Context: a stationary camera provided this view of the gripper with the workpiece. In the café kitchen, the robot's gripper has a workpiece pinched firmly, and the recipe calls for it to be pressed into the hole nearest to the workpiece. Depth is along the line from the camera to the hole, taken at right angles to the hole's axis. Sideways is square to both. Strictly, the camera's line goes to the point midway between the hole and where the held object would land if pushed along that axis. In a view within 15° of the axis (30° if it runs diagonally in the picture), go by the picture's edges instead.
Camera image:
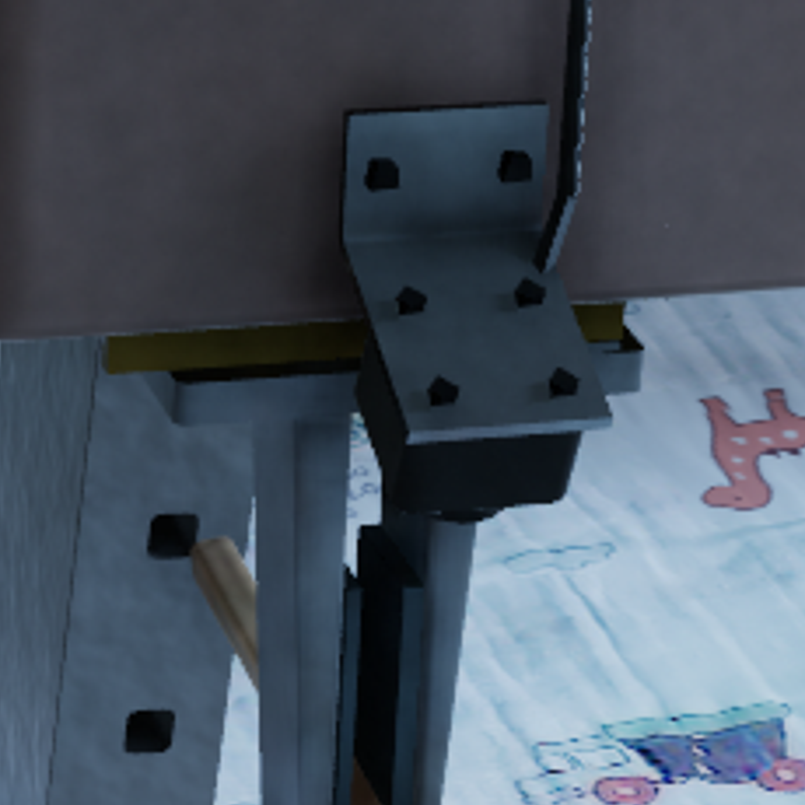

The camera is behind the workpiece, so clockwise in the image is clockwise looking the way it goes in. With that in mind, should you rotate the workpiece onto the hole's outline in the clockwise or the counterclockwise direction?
Rotate it in the clockwise direction.
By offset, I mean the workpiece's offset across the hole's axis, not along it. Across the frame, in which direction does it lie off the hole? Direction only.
right
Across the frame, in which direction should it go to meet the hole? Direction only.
left
